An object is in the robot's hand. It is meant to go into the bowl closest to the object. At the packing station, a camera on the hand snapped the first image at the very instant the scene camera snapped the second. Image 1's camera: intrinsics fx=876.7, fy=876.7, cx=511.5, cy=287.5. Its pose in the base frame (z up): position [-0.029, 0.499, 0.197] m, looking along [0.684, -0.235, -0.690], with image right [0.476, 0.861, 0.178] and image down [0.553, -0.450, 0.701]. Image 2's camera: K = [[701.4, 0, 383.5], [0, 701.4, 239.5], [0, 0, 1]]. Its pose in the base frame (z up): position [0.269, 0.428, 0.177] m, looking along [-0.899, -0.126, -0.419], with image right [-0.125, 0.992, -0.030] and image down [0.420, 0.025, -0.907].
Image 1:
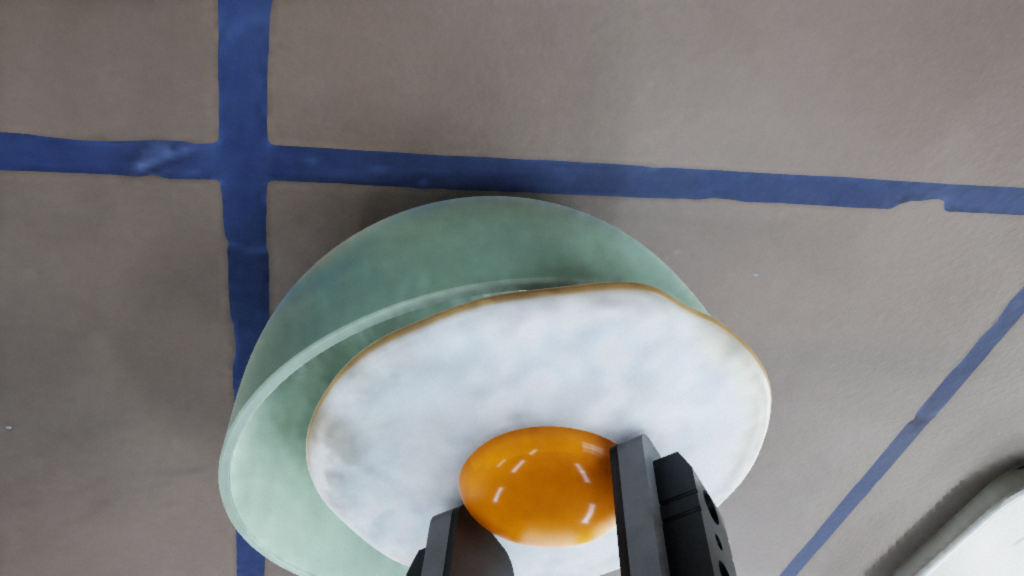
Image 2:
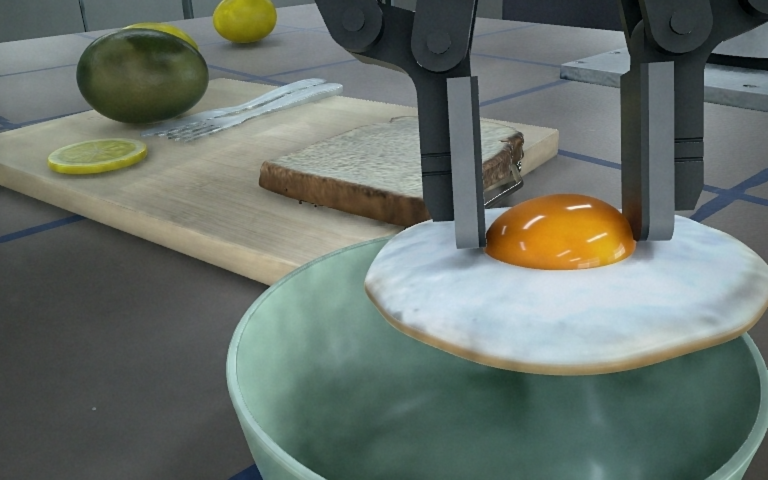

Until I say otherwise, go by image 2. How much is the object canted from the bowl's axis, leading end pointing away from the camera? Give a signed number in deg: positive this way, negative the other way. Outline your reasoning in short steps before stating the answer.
If it were straight, the object would be seen about 63° from end-on
It's seen about 67° from end-on
Its back end leans 67 - 63 = 4° farther from the camera, so its leading end points closer to the camera
=> -4
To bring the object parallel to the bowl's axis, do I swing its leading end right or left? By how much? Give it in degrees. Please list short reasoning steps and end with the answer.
Leading end at (559, 278)
10 mm back along its center line: (560, 239)
If it were straight, that would be at (562, 240)
The difference has a component of 2.8 px left
At about 4.38 px/mm, that's 2.8 / 4.38 = 0.6 mm
Its back end leans asin(0.6 / 10) = 3° that way, so its leading end points right
=> left, 3°
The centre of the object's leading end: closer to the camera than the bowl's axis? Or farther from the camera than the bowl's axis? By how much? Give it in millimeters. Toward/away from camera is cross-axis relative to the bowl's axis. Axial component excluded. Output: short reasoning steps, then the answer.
Image 2: leading end at (559, 278), bowl at (485, 331)
Image 1: leading end at (547, 447), bowl at (496, 470)
Let g be the gap along the axis, d the offset away from image 2's camera, and s the offset to the right in image 2
s ≈ 16.4 mm
In image 2 it looks 13.5 mm out along the axis: 0.85 g + 0.53 d - 0.03 s = 13.5
In image 1 it looks -2.5 mm out along the axis: 0.84 g - 0.51 d - 0.17 s = -2.5
Solving: g = 8.3 mm, d = 13.1 mm
=> farther, 13.1 mm
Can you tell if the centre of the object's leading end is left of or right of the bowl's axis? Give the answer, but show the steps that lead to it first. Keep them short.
Leading end at (559, 278), bowl at (485, 331)
Gap along the axis ≈ 8.3 mm
Pushed straight in, it lands at (557, 308)
Its miss has a component of 69.9 px right
Scale that way ≈ 4.26 px/mm
Offset = 69.9 / 4.26 = 16.4 mm
=> right
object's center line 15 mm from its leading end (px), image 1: (556, 510)
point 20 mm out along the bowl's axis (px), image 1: (512, 551)
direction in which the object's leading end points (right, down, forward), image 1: [-0.08, -0.67, 0.73]
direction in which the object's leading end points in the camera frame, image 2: [0.08, 0.94, 0.33]
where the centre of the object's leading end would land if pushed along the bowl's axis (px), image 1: (539, 414)
